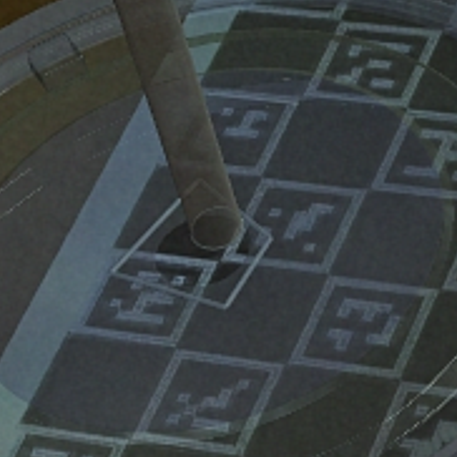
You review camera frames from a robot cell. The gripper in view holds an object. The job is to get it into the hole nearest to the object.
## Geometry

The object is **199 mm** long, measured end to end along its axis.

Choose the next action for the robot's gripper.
Swing the object's tail end 7° away from the viewer, pivoting on its bottom. Move the object 3.3 mm to the left and 3.4 mm away from the viewer. Then slide it straight in.
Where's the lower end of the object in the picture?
(216, 228)
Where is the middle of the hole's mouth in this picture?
(190, 242)
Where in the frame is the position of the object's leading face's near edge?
(223, 249)
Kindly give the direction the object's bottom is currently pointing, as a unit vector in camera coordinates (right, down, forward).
[0.17, 0.56, 0.81]
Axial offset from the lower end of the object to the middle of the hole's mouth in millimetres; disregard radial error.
4.2 mm
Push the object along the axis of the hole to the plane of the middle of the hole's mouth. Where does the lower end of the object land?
(224, 254)
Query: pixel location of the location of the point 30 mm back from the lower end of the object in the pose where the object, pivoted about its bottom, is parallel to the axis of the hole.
(154, 31)
